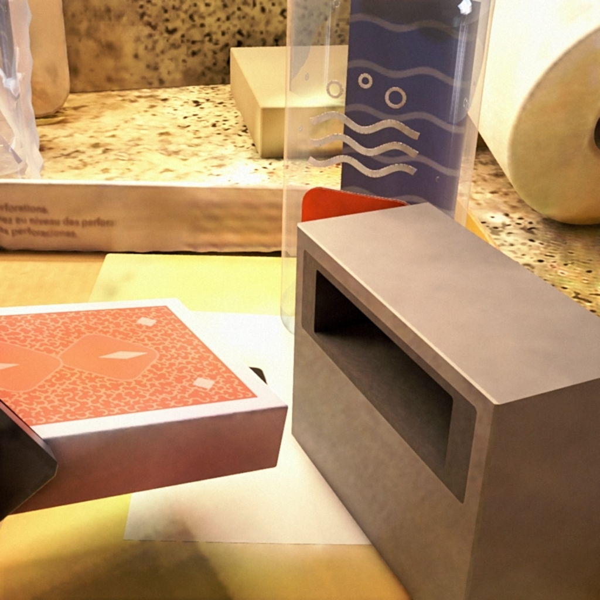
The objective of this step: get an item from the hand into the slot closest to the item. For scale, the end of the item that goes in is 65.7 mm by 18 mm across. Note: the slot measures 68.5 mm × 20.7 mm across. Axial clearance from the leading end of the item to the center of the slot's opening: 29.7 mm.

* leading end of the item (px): (223, 374)
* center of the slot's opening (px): (373, 360)
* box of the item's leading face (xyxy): [169, 295, 290, 468]
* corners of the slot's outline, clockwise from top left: (316, 267), (453, 398), (443, 474), (313, 332)
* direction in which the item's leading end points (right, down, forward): [0.84, -0.06, 0.54]
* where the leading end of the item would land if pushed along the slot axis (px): (321, 352)
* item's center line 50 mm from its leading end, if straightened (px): (35, 416)
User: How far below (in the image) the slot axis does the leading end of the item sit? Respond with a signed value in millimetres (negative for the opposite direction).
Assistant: -5.0
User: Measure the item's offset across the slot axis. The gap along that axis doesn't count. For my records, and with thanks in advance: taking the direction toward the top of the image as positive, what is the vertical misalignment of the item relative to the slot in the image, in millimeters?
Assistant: +5.0 mm
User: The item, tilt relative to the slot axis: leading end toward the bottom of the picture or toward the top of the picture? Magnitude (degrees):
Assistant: down, 5°
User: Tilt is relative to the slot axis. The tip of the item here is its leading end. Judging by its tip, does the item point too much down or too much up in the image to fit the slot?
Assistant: down
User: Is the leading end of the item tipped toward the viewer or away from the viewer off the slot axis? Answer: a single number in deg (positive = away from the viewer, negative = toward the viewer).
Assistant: 11
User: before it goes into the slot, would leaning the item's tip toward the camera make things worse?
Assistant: no
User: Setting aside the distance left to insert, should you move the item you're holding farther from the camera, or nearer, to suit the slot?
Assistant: Nearer
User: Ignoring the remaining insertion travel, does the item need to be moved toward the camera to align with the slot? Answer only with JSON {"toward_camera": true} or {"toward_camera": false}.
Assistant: {"toward_camera": true}
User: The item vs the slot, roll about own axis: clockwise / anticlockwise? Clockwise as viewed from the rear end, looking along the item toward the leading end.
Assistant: anticlockwise
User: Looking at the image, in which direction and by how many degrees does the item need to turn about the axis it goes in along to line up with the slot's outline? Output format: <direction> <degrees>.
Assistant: clockwise 2
